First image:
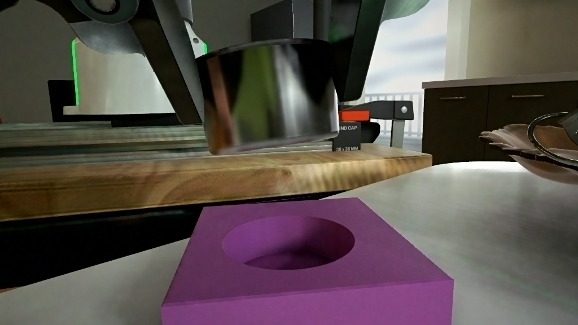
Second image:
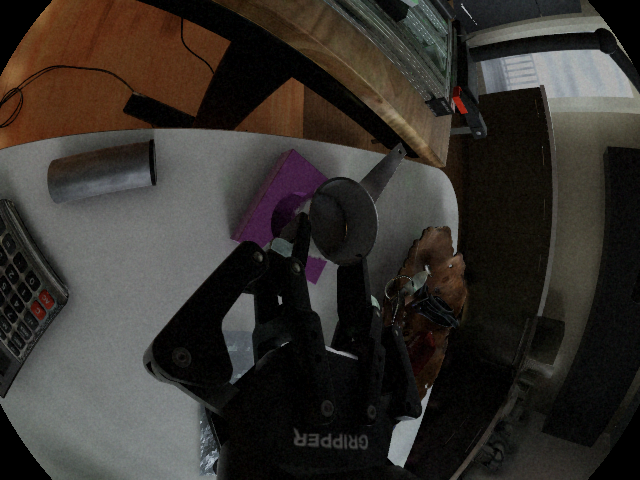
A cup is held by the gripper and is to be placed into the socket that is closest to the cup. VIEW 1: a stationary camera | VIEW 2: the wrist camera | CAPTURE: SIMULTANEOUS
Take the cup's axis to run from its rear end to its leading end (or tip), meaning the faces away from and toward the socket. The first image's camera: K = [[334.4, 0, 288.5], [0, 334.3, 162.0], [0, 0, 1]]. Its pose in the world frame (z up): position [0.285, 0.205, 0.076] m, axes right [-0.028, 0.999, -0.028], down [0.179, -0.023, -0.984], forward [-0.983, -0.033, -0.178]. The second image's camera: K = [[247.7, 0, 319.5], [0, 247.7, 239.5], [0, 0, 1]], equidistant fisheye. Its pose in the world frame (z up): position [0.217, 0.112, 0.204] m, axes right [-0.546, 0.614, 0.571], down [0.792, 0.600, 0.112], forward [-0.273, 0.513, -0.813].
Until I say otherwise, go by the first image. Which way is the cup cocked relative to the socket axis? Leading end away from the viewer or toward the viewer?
toward

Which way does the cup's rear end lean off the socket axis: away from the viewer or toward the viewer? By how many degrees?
6° away

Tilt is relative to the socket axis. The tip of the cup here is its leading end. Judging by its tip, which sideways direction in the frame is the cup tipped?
Right

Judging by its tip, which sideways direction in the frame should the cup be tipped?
Left

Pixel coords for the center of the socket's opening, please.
(288, 237)

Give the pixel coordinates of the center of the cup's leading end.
(275, 146)

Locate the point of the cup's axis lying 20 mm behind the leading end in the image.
(267, 92)

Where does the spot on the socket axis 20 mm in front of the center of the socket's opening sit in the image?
(287, 189)

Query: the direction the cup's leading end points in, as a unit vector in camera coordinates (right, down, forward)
[0.14, 0.99, 0.07]

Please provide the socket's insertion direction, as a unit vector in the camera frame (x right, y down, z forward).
[0.03, 0.98, 0.18]

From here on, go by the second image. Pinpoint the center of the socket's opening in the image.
(299, 223)

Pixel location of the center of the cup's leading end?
(320, 225)

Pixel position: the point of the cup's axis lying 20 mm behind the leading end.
(337, 222)

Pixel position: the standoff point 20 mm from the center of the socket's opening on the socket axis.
(312, 224)

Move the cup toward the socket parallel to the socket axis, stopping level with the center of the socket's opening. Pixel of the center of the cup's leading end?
(294, 222)

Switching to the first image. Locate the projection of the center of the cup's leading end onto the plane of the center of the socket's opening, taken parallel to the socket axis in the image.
(278, 240)

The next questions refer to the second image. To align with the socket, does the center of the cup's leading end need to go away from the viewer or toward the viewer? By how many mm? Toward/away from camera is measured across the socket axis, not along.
5 mm away

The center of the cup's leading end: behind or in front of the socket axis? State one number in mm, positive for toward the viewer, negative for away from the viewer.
5
